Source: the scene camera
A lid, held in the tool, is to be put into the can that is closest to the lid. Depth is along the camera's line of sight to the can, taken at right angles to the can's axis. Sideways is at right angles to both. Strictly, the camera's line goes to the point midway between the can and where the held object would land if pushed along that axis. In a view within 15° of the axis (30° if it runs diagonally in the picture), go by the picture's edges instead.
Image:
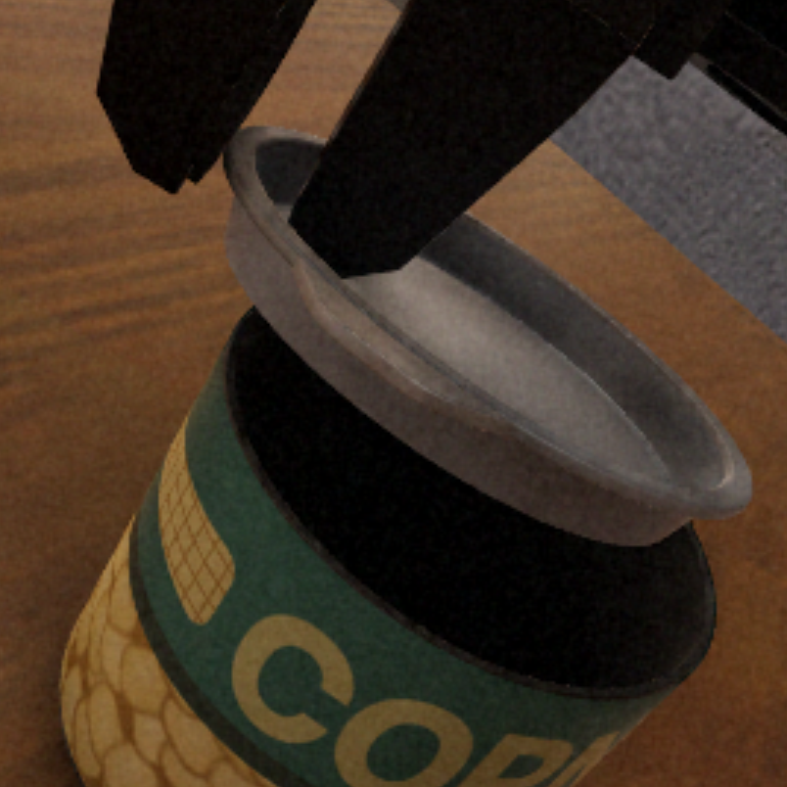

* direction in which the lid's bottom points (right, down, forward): [-0.52, 0.73, 0.44]
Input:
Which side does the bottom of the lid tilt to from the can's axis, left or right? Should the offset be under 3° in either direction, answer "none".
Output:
none
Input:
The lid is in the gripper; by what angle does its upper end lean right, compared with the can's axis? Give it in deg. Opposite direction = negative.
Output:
0.2
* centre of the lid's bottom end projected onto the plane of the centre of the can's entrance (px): (417, 422)
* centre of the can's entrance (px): (482, 468)
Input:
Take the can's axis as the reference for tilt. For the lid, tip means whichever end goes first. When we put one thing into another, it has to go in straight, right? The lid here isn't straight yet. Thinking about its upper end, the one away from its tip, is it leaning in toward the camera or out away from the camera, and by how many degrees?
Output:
Out away from the camera, 10.9 degrees.
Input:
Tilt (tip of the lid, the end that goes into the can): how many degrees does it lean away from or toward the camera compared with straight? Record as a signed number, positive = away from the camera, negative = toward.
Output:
-10.9°
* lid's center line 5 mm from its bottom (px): (482, 329)
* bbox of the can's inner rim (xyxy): [235, 293, 706, 688]
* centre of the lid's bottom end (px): (456, 366)
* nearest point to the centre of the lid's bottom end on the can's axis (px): (523, 414)
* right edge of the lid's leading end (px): (674, 523)
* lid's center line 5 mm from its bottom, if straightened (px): (479, 332)
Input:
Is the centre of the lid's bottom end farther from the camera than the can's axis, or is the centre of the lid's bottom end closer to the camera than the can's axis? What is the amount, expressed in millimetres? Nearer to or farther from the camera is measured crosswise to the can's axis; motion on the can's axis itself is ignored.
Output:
0.0 mm
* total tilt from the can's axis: 10.9°
